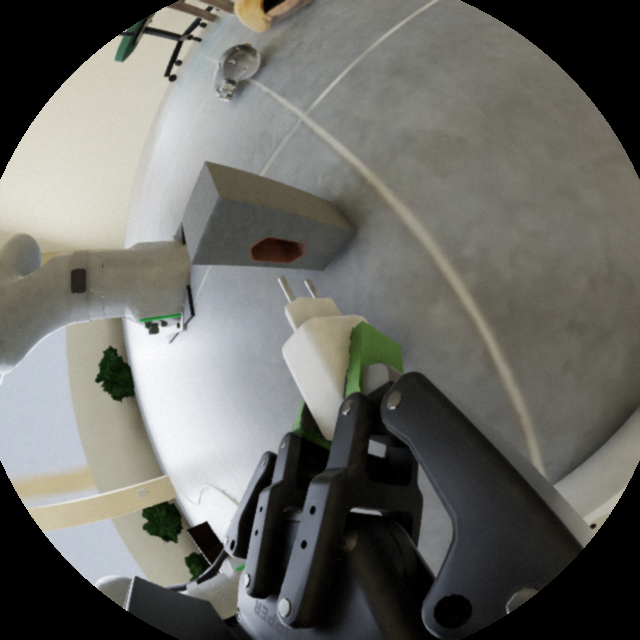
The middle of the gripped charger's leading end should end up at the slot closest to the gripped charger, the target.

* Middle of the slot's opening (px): (279, 251)
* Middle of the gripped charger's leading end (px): (295, 279)
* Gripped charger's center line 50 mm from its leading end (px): (341, 362)
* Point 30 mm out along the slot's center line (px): (306, 297)
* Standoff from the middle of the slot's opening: 11.5 mm
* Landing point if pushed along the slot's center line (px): (286, 264)
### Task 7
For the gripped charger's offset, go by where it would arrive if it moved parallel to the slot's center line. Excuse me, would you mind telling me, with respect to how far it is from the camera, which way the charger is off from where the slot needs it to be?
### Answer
Too far from the camera
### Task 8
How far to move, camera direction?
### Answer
13.6 mm toward the camera.
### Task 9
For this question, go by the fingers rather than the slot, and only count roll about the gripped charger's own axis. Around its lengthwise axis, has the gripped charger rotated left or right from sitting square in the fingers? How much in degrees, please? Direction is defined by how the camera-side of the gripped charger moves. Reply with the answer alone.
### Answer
0 degrees
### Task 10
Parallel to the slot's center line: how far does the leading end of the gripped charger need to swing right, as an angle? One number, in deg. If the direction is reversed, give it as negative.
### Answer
0
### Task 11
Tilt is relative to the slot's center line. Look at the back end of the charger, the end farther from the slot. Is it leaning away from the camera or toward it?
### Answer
Toward it
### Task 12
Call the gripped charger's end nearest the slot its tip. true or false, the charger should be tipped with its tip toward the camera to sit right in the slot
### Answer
true
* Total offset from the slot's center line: 13.6 mm
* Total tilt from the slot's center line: 4 degrees
